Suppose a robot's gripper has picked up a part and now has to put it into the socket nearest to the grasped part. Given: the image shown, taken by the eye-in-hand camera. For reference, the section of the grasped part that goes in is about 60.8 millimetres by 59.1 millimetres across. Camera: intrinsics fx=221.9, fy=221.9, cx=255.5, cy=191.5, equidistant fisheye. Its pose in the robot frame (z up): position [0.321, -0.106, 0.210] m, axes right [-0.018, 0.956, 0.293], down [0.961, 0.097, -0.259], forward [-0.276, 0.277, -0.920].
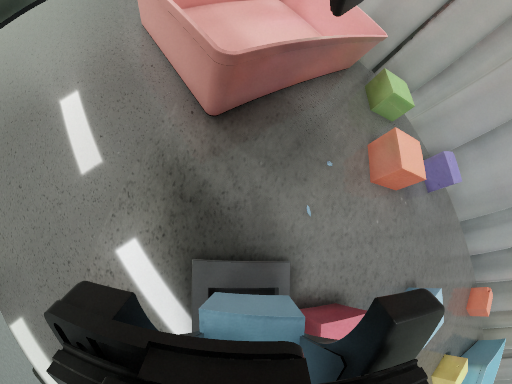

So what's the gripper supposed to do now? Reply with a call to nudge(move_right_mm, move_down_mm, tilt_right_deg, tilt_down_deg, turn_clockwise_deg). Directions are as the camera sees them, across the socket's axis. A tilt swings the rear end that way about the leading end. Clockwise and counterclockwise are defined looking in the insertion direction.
nudge(-0.5, 0.3, 16, 0, -1)

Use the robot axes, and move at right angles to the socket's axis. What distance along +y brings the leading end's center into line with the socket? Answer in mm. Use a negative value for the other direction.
0

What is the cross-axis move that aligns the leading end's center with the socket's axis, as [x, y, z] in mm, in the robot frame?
[0.3, -0.5, 0.0]

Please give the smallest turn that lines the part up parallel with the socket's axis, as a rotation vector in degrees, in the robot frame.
[-16, 0, 0]

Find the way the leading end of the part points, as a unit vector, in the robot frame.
[0.00, 0.28, -0.96]

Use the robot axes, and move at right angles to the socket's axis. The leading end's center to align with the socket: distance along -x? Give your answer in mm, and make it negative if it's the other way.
0

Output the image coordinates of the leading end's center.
(250, 327)

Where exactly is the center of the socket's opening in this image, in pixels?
(244, 321)

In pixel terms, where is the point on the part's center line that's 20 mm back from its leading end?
(250, 335)

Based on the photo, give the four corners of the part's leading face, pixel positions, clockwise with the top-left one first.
(215, 291), (288, 294), (285, 357), (214, 354)

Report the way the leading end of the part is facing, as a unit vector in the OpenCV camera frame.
[-0.01, 0.27, 0.96]

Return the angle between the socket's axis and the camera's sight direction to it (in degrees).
22

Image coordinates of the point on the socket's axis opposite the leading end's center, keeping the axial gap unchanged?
(250, 327)

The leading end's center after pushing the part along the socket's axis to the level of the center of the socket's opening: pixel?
(244, 320)

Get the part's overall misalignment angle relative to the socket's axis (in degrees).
16
